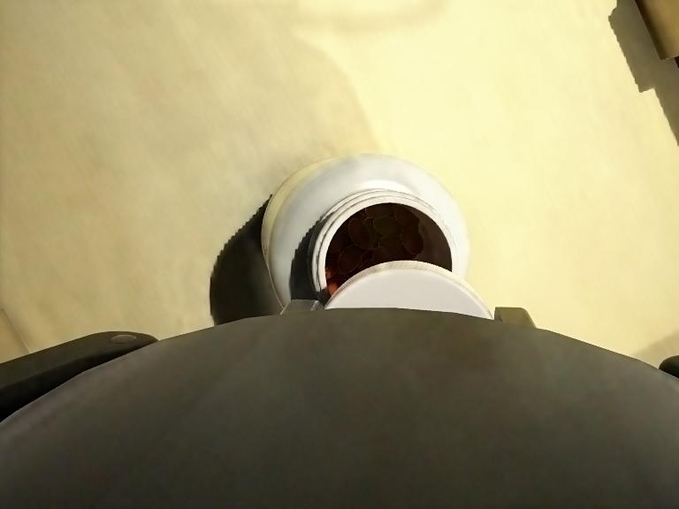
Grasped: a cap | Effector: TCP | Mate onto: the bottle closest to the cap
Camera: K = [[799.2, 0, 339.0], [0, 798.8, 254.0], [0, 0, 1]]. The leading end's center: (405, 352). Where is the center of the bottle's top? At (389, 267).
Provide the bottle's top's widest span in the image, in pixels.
143 px
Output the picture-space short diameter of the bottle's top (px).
139 px
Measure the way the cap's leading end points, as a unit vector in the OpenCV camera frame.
[0.10, -0.12, 0.99]
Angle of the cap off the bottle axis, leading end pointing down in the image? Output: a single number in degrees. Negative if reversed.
-1
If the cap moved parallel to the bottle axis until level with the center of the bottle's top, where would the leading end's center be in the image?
(386, 331)
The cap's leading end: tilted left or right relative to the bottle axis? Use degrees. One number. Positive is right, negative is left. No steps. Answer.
13
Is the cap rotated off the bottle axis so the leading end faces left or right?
right
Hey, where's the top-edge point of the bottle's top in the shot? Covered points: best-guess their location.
(389, 195)
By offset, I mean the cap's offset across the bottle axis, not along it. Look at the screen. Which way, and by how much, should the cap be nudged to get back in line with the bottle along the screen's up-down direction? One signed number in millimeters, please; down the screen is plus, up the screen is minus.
-15.9 mm
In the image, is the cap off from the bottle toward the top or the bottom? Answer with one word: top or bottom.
bottom
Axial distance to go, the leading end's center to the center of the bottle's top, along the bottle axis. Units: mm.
Hard to tell when looking along the axis: roughly 7 to 28 mm. A look from the side would help.
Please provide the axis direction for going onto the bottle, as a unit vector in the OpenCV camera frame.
[-0.12, -0.10, 0.99]
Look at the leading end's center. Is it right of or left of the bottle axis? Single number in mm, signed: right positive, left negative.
-0.5
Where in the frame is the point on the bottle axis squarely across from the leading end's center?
(408, 279)
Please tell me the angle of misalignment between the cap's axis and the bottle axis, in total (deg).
13°
